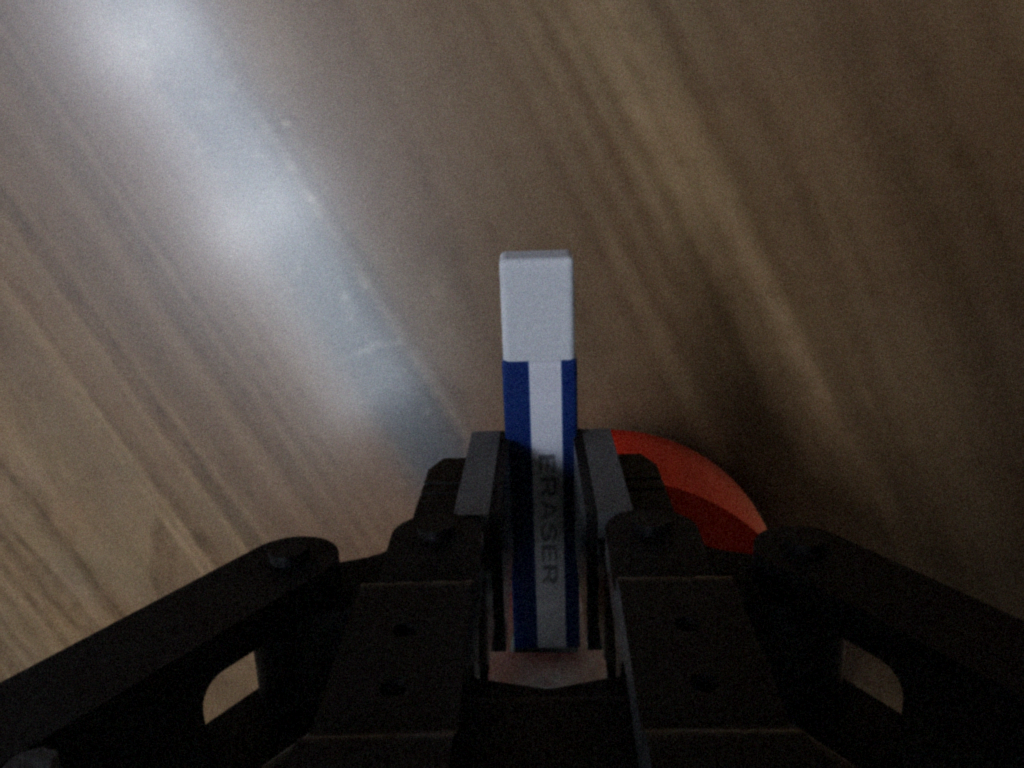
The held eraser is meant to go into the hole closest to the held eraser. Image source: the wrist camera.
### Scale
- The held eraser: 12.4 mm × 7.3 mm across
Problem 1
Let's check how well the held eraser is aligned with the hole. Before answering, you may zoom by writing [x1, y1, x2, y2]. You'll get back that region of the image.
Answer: [360, 340, 730, 710]
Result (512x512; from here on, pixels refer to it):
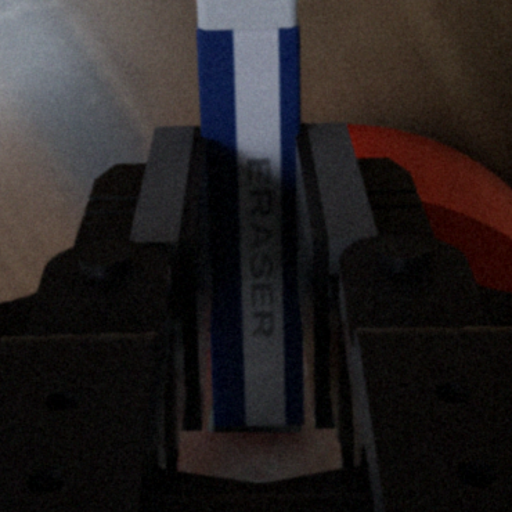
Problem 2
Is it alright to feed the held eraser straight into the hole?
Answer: Not yet. Swing the held eraser's rear end 9° farther from the camera, pivoting on its leading end. Twist it 4° clockwise, as seen from its rear end. Move the held eraser 4.1 mm farther from the camera. Then push it straight in.
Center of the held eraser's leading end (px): (258, 410)
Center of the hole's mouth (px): (255, 417)
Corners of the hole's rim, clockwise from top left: (211, 403), (302, 403), (302, 432), (206, 432)
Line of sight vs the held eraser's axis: 52°
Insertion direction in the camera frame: [0.04, 0.97, 0.22]
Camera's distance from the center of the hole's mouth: 18.2 cm
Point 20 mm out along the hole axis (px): (250, 287)
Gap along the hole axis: 3.3 mm
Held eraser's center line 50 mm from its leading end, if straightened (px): (245, 61)
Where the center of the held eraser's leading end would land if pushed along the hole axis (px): (259, 432)
